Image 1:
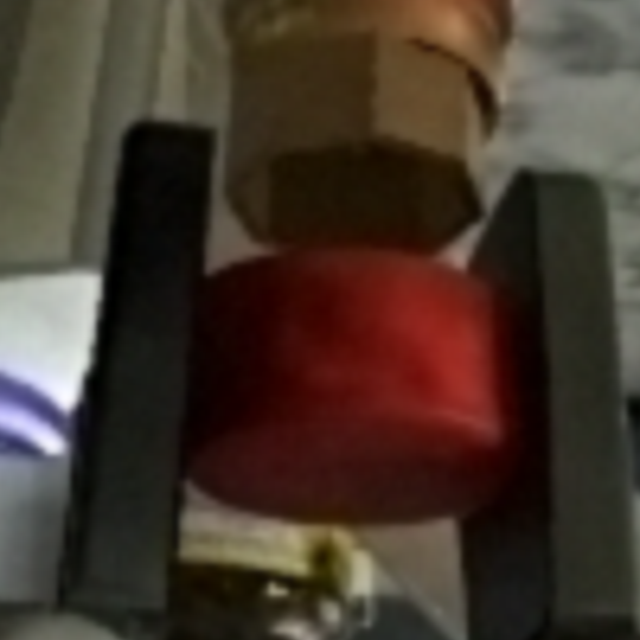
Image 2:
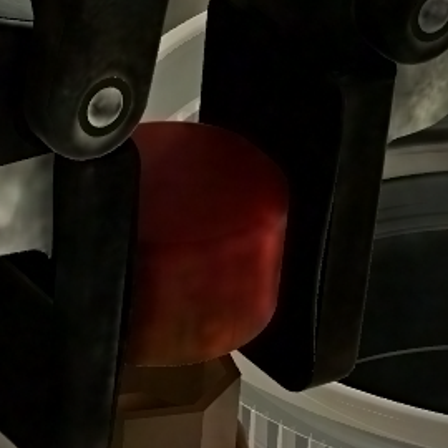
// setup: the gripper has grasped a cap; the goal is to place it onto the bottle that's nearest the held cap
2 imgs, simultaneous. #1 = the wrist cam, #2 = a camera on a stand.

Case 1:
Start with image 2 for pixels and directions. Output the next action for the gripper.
Move the cap 1.6 mm left and 2.1 mm farther from the camera. Then slide it straight on.
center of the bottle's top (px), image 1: [353, 204]
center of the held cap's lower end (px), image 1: [343, 323]
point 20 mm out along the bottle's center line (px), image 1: [345, 434]
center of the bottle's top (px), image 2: [136, 363]
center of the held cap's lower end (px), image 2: [157, 297]
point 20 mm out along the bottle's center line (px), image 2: [148, 194]
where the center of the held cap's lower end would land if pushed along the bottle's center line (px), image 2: [151, 375]
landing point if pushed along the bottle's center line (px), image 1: [346, 221]
